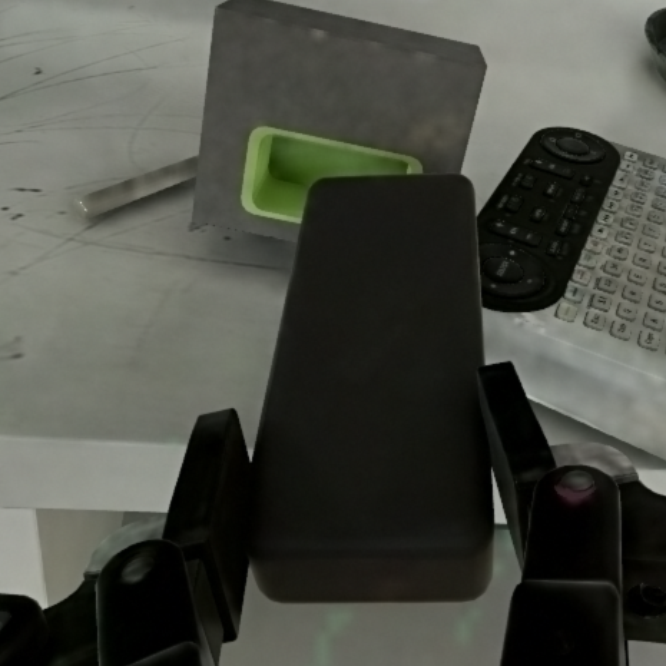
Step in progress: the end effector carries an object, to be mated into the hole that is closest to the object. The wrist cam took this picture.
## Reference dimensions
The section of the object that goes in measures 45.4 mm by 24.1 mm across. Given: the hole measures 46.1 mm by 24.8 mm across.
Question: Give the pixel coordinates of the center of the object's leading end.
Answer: (393, 203)
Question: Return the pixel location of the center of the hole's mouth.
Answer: (331, 185)
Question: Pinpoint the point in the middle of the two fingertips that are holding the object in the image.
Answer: (364, 422)
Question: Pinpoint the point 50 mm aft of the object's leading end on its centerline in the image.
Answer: (384, 334)
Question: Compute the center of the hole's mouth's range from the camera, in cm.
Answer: 24.1 cm
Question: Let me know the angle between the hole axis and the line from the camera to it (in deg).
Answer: 20 degrees
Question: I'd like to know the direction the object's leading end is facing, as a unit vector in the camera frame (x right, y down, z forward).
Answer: [0.03, -0.66, 0.75]
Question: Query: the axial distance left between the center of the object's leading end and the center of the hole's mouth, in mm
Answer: 17.1 mm
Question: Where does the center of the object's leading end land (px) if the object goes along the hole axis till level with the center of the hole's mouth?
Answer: (395, 183)
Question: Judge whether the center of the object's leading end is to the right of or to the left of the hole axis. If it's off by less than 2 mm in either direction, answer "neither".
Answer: Right
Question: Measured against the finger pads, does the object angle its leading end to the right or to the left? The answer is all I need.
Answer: Right
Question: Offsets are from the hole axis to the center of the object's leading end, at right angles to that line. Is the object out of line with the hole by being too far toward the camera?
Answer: Yes
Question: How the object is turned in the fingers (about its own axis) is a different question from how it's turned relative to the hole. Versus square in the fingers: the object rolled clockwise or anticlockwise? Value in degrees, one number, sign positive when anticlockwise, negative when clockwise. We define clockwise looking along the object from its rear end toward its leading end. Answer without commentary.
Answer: -3
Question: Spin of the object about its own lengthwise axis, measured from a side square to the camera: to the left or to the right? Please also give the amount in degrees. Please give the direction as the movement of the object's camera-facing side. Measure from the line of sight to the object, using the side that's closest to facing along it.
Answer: Left, 7 degrees
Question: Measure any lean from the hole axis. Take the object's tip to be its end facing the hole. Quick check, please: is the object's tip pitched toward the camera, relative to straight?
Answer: Yes
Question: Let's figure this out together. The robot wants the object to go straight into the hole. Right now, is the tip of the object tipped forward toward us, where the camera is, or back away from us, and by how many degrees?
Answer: Forward toward us, 17 degrees.
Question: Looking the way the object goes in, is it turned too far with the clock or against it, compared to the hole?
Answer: Against it
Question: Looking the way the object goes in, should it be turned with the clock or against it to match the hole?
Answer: With it
